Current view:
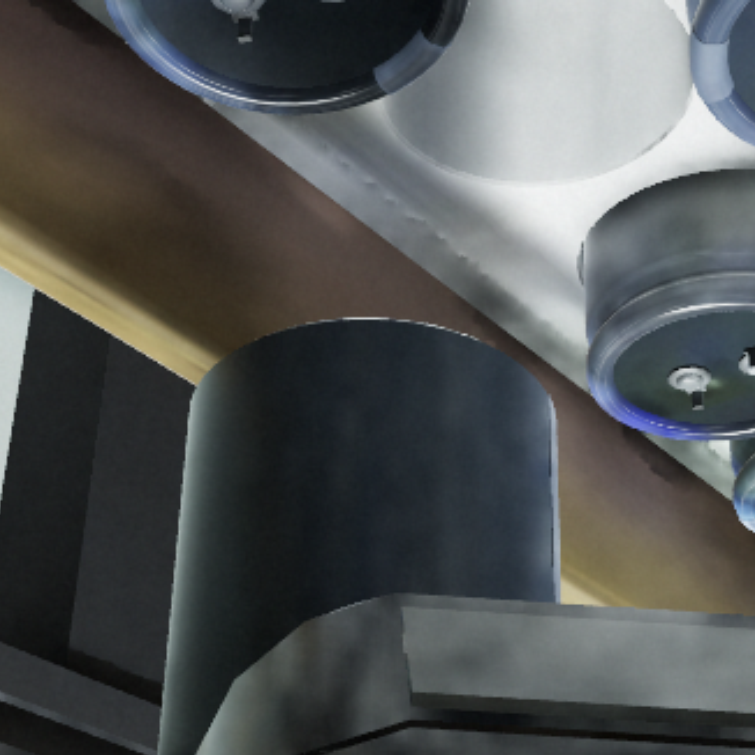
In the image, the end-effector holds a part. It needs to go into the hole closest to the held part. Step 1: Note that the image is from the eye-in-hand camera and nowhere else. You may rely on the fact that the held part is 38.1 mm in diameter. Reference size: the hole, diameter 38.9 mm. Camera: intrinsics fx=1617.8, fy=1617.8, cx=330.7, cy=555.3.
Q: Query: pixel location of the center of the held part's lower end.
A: (372, 417)

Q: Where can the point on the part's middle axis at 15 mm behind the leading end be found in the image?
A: (368, 543)

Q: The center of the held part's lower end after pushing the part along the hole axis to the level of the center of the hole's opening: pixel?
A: (392, 19)

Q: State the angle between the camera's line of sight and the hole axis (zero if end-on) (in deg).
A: 48 degrees

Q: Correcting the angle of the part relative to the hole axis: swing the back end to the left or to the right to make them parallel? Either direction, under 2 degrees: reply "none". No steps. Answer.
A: none

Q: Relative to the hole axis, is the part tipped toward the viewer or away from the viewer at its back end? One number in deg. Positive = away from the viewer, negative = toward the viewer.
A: -1

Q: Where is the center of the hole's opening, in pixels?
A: (534, 84)

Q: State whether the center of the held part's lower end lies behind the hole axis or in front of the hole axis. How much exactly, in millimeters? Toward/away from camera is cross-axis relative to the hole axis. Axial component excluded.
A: In front, 11.3 mm

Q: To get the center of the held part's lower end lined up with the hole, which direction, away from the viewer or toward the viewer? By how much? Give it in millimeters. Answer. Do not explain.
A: Away, 11.3 mm

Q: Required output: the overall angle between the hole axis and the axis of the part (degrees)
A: 2 degrees
